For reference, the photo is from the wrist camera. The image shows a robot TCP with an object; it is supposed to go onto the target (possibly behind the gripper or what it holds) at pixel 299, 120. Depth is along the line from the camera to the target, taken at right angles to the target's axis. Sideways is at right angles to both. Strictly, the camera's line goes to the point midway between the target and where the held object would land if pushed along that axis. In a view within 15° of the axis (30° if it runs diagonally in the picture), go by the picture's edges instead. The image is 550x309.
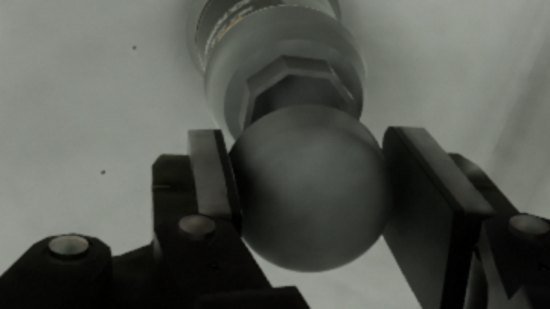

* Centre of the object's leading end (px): (303, 182)
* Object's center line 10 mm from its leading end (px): (313, 203)
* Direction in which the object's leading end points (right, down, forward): [0.04, -0.32, 0.95]
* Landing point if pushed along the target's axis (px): (283, 127)

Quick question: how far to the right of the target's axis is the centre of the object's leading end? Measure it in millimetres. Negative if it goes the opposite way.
-3.6

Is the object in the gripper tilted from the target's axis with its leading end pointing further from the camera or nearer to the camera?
Further

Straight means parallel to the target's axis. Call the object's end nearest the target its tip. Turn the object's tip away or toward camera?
toward
